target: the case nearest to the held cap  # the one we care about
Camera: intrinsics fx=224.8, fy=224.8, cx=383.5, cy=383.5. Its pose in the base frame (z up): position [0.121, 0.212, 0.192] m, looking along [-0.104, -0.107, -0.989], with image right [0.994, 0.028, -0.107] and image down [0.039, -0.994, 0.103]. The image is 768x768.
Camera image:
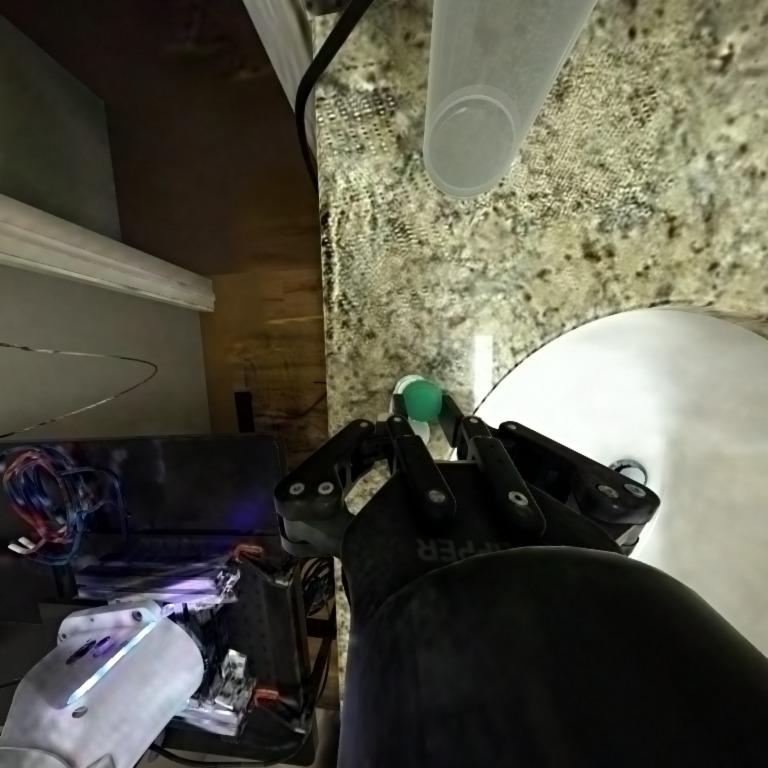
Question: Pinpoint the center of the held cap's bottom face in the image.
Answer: x=420, y=399

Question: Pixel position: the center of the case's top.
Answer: x=413, y=394

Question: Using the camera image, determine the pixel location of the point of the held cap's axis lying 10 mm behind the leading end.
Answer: x=422, y=403

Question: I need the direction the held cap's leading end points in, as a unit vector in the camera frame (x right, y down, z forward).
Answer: [0.04, -0.21, 0.98]

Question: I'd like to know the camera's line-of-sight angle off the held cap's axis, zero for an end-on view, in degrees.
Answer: 17°

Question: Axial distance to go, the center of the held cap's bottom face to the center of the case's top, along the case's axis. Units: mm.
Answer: Unclear when looking along the axis: about 0 to 16 mm. A side view would settle it.

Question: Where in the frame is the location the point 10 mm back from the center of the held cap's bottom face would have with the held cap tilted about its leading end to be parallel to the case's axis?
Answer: x=421, y=402

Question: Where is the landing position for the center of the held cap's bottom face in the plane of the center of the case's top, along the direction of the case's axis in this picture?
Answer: x=420, y=398

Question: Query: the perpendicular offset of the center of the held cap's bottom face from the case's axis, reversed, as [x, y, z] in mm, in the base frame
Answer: [-5.9, 3.2, 0.0]

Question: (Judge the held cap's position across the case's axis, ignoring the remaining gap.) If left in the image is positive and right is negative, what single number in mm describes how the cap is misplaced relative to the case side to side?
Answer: -5.8 mm

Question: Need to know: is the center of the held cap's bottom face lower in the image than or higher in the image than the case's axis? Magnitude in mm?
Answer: lower, 3.4 mm

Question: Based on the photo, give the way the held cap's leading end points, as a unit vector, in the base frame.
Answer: [-0.07, 0.10, -0.99]

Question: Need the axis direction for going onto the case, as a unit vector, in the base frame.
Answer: [0.00, 0.00, -1.00]

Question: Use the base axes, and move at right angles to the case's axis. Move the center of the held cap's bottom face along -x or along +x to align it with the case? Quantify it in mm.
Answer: -x, 5.9 mm

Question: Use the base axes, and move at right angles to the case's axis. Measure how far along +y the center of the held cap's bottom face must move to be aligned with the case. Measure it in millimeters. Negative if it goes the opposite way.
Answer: 3.2
